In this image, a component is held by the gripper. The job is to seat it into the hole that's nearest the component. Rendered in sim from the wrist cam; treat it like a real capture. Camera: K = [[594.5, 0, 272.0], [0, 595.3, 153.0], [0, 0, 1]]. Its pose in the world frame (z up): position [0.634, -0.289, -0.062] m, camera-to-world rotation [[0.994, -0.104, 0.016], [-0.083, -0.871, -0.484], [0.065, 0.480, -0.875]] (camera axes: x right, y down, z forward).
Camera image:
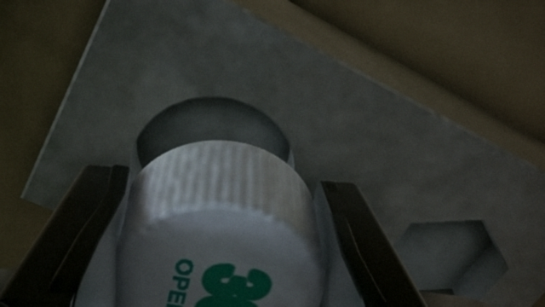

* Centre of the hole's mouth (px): [213, 171]
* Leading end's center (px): [219, 223]
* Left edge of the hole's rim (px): [129, 169]
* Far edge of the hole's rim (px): [211, 237]
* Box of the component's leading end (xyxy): [122, 139, 315, 295]
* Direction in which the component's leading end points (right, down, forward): [-0.04, -0.50, 0.86]
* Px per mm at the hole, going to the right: 5.2
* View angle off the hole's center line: 30°
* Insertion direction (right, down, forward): [-0.06, -0.48, 0.87]
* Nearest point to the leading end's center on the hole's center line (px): [209, 242]
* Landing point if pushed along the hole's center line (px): [221, 154]

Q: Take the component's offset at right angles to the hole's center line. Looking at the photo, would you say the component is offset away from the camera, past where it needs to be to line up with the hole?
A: No

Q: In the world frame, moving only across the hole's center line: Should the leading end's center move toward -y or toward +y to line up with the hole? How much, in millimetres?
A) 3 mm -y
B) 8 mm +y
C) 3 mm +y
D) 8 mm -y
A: A

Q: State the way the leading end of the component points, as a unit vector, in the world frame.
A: [0.03, 0.03, -1.00]

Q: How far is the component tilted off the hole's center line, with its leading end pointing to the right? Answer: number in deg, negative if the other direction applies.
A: 1

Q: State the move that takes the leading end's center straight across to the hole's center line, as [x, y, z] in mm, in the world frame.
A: [-2.0, -3.5, 0.0]

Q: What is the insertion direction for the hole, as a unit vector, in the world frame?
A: [0.00, 0.00, -1.00]
